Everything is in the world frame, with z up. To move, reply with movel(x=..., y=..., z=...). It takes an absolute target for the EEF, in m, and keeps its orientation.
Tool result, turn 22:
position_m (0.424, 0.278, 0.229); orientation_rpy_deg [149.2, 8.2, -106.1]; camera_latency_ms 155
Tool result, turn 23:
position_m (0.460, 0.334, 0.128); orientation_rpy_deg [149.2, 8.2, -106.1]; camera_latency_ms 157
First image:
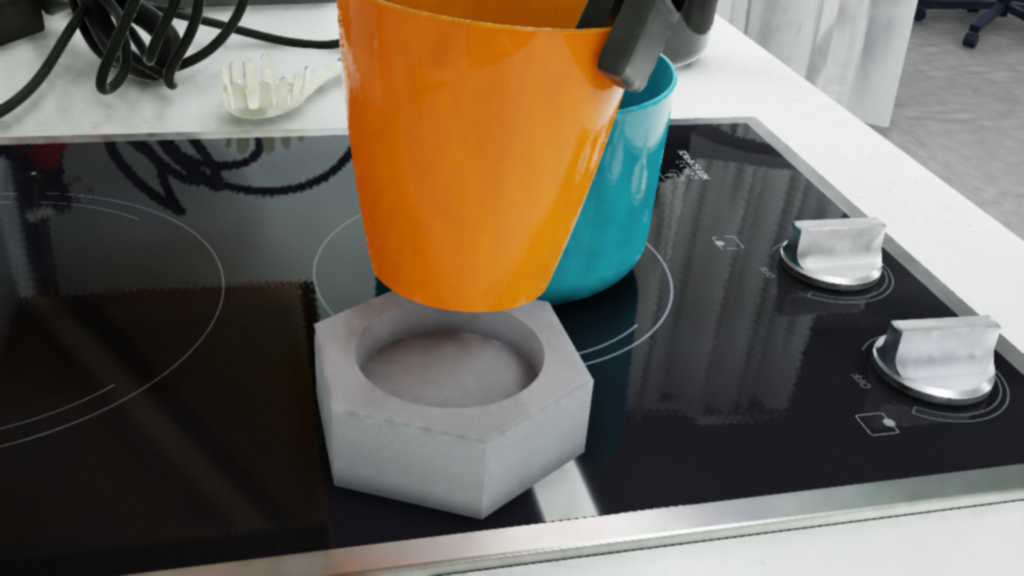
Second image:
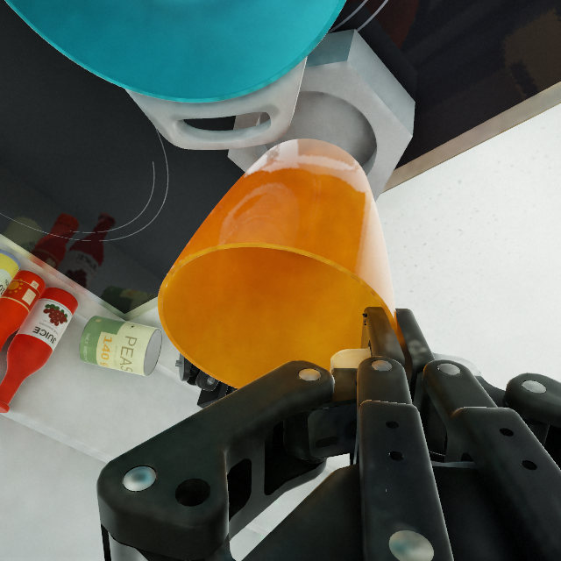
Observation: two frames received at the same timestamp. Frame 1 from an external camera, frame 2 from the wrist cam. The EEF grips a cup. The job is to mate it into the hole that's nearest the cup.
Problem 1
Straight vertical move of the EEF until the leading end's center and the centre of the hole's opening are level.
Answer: movel(x=0.460, y=0.334, z=0.099)
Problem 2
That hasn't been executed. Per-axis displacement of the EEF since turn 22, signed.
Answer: (0.036, 0.056, -0.101)
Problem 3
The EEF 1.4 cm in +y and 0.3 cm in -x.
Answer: movel(x=0.457, y=0.348, z=0.128)
